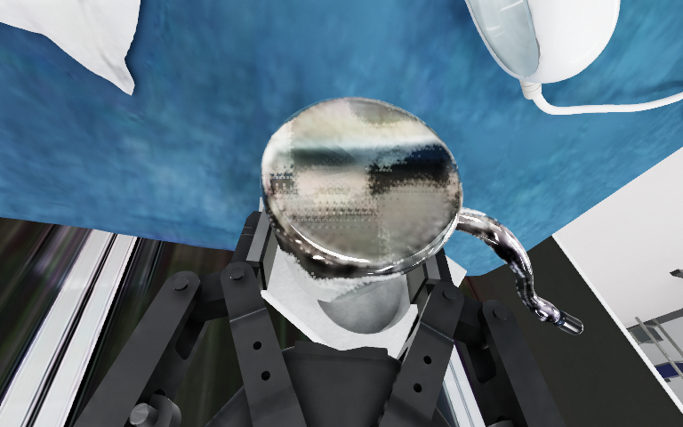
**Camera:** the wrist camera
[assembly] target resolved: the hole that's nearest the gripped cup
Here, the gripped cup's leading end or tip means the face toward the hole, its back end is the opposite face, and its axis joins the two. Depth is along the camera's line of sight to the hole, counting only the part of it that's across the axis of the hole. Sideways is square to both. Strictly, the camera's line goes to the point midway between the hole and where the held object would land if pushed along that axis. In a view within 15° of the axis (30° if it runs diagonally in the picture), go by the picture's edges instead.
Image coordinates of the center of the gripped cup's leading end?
(335, 253)
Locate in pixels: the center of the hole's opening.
(364, 277)
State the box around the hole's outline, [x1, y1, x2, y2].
[312, 229, 415, 333]
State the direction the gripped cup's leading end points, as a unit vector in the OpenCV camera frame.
[-0.13, 0.44, 0.89]
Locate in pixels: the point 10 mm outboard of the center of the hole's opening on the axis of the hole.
(368, 273)
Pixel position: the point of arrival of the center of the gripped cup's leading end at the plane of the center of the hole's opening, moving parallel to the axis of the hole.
(332, 261)
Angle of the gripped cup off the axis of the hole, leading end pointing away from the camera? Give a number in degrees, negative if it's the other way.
0.0
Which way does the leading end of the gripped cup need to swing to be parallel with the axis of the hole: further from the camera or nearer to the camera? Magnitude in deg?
0.0 degrees
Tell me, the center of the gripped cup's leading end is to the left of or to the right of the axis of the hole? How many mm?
23 mm left
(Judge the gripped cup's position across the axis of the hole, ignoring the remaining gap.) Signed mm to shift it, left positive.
-23 mm
